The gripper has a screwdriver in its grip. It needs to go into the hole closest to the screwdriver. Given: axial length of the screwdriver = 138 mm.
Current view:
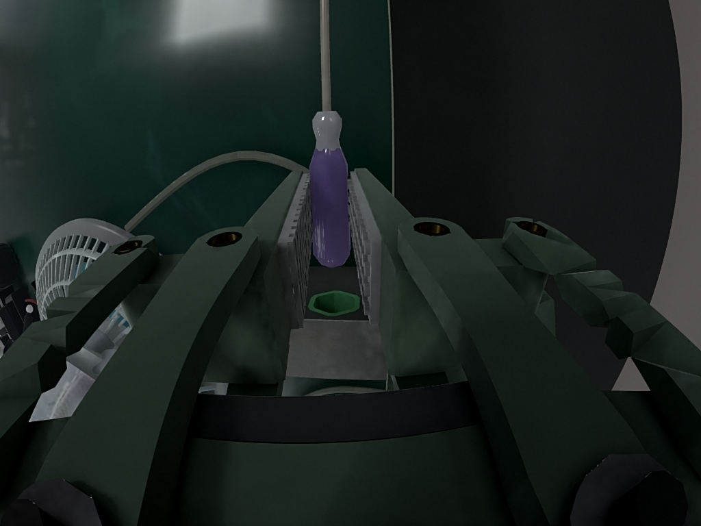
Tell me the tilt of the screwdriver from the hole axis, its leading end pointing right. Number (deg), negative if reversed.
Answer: 1
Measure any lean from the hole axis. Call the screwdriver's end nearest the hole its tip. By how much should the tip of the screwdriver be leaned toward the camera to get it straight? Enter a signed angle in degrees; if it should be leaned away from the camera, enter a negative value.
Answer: 5°
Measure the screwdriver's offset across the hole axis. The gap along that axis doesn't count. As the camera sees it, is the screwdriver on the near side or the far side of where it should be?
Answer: the near side
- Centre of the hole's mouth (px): x=334, y=302
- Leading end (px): x=332, y=261
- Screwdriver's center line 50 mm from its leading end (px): x=327, y=142
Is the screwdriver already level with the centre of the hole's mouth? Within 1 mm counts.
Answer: No
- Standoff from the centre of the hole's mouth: 25.2 mm
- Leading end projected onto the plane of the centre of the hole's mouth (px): x=334, y=313
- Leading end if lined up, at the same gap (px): x=332, y=253
